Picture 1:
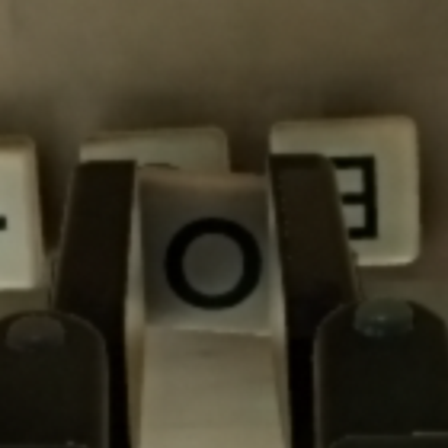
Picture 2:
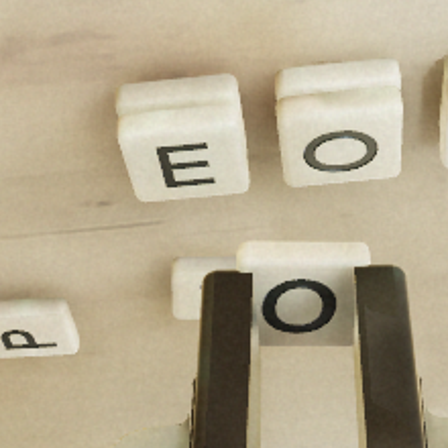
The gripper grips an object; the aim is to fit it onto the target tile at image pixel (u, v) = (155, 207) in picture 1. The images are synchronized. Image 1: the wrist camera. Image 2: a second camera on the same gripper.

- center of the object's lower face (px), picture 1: (212, 244)
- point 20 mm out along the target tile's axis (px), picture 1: (143, 245)
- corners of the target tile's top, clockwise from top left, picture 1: (77, 138), (224, 130), (233, 274), (88, 280)
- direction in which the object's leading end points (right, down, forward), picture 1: [0.03, -0.37, 0.93]
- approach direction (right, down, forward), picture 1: [0.05, -0.14, 0.99]
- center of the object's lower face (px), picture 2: (299, 285)
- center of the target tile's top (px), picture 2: (341, 150)
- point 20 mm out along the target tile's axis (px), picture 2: (352, 260)
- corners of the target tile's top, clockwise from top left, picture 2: (276, 119), (403, 106), (401, 179), (285, 191)
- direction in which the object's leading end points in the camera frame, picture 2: [-0.01, -0.76, 0.64]
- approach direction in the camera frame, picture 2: [-0.04, -0.89, 0.45]
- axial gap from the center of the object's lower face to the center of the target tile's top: 23 mm
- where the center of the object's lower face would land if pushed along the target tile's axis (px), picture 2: (289, 158)
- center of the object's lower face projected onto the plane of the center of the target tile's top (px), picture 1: (219, 199)
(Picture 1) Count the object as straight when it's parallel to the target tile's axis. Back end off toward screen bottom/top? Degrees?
Toward screen bottom, 14°
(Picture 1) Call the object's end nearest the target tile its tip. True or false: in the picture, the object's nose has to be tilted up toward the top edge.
False
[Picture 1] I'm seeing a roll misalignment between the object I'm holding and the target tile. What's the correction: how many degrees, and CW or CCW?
8° CCW
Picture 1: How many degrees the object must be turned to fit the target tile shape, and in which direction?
8° counterclockwise
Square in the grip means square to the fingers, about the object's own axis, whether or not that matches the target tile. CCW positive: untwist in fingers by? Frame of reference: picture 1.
+6°
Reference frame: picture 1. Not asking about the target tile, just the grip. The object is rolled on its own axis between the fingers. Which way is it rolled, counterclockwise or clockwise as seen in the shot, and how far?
Clockwise, 6°
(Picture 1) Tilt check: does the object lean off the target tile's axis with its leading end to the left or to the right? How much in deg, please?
left, 1°
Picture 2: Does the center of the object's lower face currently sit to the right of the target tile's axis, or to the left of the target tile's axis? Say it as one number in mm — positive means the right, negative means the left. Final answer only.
-8
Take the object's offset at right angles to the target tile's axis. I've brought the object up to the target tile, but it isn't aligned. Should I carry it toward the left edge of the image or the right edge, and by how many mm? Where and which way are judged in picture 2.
The right edge, 8 mm
